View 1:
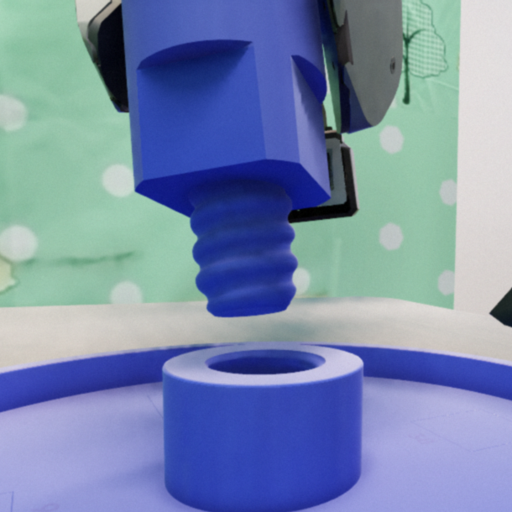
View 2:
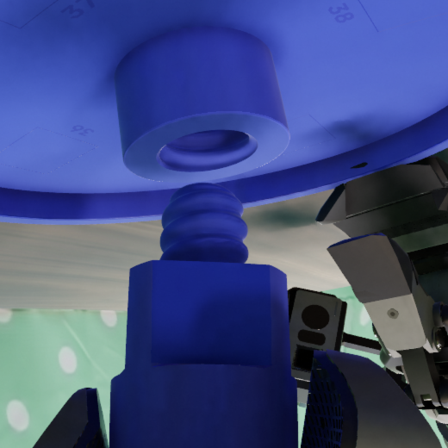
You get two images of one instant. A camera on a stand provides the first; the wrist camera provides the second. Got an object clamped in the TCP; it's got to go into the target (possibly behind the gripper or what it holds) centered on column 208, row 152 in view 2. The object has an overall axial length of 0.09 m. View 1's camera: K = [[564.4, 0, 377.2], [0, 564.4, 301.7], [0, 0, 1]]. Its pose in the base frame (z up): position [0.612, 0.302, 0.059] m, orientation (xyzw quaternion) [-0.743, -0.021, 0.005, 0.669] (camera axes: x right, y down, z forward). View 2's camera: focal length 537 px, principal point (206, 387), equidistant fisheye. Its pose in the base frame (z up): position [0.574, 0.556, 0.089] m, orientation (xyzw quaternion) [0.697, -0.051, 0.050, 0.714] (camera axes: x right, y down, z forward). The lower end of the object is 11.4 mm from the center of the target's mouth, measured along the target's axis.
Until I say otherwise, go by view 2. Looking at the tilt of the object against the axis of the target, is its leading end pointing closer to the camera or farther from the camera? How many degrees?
Farther, 12°
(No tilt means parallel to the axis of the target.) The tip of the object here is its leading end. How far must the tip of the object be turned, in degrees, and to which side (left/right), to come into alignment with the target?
7 degrees, left
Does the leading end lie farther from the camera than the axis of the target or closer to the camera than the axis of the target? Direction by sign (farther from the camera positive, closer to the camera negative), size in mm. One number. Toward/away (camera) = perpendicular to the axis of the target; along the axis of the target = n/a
3.5
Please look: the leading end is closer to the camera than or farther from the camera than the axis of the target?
Farther
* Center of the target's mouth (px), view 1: (266, 361)
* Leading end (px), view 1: (250, 312)
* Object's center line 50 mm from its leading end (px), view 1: (230, 91)
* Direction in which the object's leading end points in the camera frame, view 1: [0.11, 0.99, -0.10]
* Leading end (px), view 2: (203, 198)
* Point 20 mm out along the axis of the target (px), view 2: (219, 224)
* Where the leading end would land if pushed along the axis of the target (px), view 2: (197, 159)
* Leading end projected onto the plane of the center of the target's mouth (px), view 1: (250, 364)
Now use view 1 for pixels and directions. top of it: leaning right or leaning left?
left
